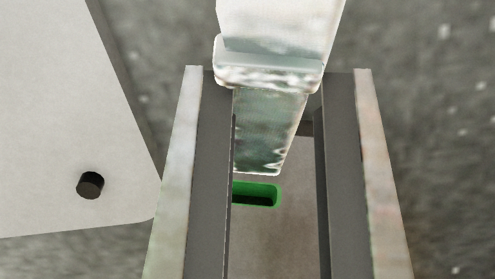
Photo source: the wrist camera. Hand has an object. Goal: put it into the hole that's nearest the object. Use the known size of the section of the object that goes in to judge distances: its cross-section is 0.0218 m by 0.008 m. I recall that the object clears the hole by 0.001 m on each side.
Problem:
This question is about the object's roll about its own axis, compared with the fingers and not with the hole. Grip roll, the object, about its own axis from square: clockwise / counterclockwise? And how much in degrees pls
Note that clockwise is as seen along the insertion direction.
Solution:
3.2° clockwise
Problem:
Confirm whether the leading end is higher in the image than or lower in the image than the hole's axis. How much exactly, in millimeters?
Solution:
7 mm higher
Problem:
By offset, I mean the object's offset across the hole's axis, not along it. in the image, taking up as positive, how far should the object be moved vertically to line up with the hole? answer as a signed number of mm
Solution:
-7 mm
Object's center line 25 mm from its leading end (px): (256, 149)
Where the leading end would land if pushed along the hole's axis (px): (253, 179)
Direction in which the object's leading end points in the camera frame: [-0.02, 0.29, 0.96]
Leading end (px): (254, 166)
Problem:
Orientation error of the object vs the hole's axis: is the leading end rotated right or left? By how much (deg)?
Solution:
0.6° left
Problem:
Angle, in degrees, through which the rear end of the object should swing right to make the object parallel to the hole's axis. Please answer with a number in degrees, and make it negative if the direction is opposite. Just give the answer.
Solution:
-0.6
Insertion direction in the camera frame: [-0.01, 0.29, 0.96]
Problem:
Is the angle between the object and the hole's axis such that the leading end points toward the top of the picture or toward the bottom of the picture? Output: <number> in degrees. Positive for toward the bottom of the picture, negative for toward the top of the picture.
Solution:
-0.1
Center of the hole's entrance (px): (251, 193)
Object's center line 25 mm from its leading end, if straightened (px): (256, 149)
